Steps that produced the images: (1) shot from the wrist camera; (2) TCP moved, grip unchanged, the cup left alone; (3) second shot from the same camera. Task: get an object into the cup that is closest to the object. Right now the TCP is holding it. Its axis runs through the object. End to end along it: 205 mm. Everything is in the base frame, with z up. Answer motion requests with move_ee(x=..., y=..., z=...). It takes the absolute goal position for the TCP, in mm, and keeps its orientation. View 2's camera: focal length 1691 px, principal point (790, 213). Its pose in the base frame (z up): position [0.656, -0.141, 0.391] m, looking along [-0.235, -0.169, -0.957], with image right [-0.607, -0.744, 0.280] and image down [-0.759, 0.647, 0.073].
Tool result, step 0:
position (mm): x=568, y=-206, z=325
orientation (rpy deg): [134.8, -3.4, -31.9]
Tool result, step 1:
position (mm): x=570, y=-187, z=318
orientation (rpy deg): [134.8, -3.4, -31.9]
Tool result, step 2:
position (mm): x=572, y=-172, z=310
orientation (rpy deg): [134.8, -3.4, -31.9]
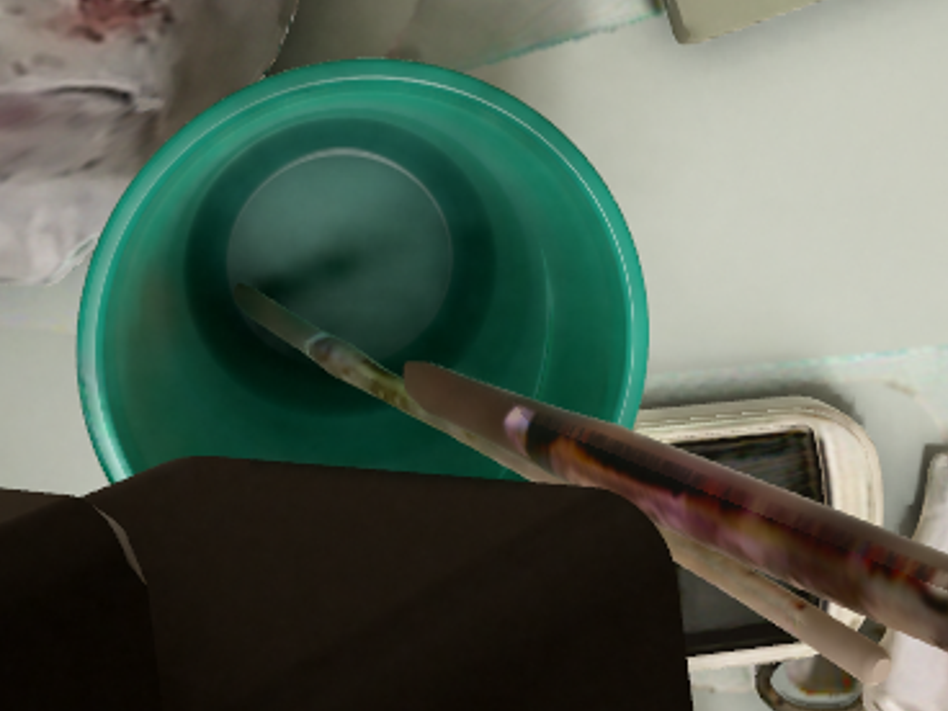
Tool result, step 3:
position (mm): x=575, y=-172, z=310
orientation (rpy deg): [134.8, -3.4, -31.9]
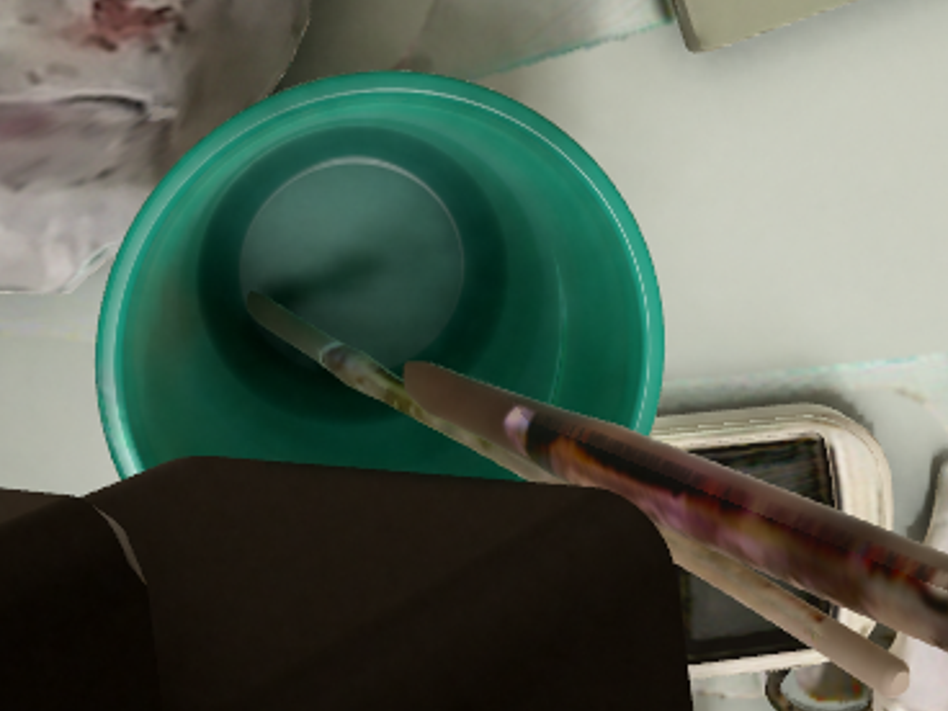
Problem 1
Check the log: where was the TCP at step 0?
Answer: x=568, y=-206, z=325

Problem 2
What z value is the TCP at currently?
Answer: 310

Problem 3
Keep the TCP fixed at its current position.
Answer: move_ee(x=575, y=-172, z=310)
